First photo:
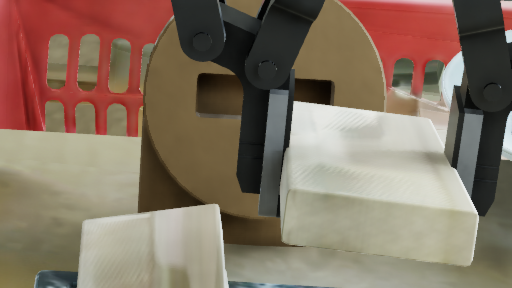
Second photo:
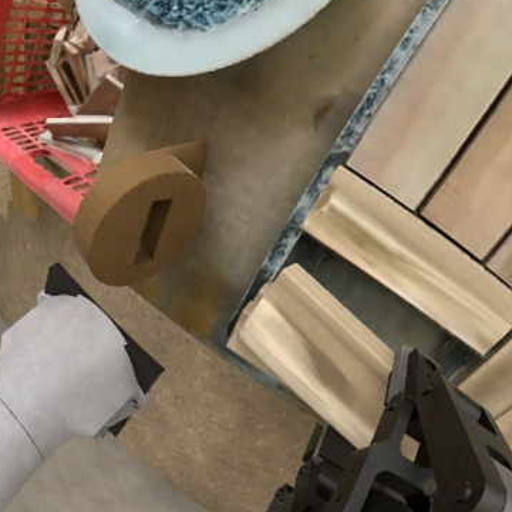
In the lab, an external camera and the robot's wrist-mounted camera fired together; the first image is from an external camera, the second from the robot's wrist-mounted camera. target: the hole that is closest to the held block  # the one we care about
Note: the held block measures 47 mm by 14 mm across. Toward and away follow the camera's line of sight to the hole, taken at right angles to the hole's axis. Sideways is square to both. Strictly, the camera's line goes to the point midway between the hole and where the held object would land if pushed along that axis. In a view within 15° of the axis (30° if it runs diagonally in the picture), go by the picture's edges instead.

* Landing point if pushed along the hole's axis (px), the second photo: (164, 199)
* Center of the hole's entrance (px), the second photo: (151, 233)
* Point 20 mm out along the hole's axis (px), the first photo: (267, 103)
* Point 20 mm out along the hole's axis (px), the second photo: (170, 254)
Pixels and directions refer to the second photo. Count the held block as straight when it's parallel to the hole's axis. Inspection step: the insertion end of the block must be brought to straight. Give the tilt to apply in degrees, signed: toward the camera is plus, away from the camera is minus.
-4.1°
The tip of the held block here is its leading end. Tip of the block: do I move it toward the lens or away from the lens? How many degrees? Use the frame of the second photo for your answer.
Away from the lens, 4.1°
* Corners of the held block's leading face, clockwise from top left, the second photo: (282, 268), (297, 261), (250, 326), (235, 335)
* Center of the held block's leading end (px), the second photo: (264, 300)
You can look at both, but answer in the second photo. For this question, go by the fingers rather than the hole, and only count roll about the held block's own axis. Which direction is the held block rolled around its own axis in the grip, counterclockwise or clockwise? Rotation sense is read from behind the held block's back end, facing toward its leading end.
Clockwise
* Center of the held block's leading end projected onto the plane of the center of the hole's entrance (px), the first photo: (333, 105)
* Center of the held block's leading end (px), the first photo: (354, 130)
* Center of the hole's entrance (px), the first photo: (265, 98)
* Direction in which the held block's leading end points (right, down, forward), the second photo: [-0.72, -0.67, 0.15]
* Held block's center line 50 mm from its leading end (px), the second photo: (341, 372)
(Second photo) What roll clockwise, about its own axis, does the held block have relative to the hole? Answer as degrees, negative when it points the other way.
3.7
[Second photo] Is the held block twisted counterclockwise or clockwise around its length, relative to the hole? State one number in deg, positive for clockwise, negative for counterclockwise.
3.7
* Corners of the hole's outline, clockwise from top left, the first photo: (197, 72), (335, 80), (332, 124), (195, 117)
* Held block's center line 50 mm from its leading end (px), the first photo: (361, 158)
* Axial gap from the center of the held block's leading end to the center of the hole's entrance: 84 mm
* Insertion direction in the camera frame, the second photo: [-0.72, -0.66, 0.22]
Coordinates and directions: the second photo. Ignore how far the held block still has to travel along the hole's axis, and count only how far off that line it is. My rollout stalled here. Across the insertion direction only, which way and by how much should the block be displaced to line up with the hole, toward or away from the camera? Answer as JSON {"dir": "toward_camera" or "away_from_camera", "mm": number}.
{"dir": "away_from_camera", "mm": 16}
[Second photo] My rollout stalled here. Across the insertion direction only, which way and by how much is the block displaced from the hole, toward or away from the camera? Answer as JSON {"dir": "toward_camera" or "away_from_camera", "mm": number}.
{"dir": "toward_camera", "mm": 16}
